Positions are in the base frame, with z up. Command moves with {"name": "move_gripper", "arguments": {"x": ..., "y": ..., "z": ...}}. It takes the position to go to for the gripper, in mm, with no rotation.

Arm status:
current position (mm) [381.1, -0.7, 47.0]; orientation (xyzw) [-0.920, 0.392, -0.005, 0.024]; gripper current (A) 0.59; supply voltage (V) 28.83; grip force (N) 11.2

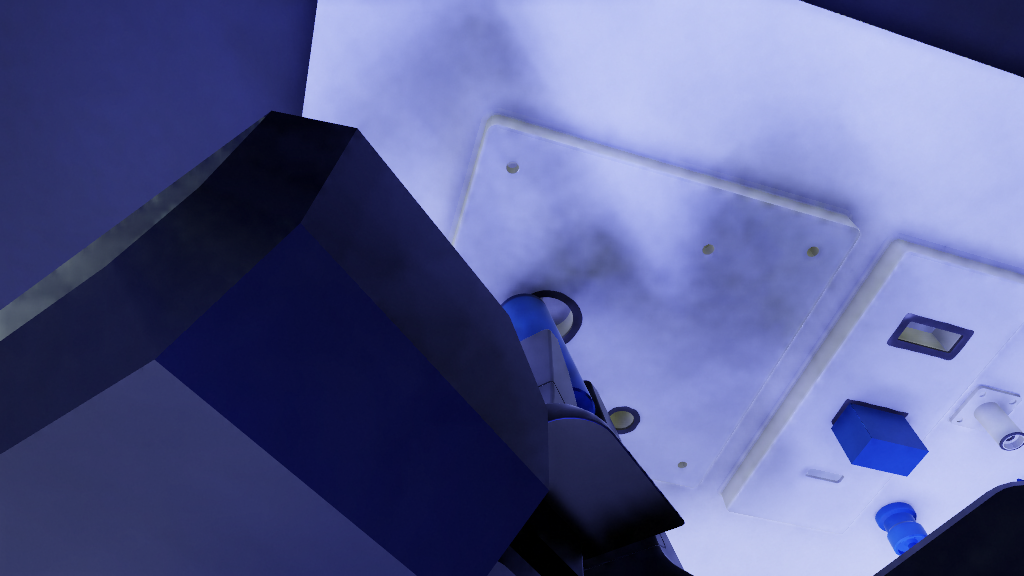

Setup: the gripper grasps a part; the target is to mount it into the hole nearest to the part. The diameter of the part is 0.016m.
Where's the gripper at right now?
[381.1, -0.7, 47.0]
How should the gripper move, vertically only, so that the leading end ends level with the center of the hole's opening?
{"name": "move_gripper", "arguments": {"x": 381.1, "y": -0.7, "z": 44.1}}
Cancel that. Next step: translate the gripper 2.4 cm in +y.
{"name": "move_gripper", "arguments": {"x": 381.1, "y": 23.3, "z": 47.0}}
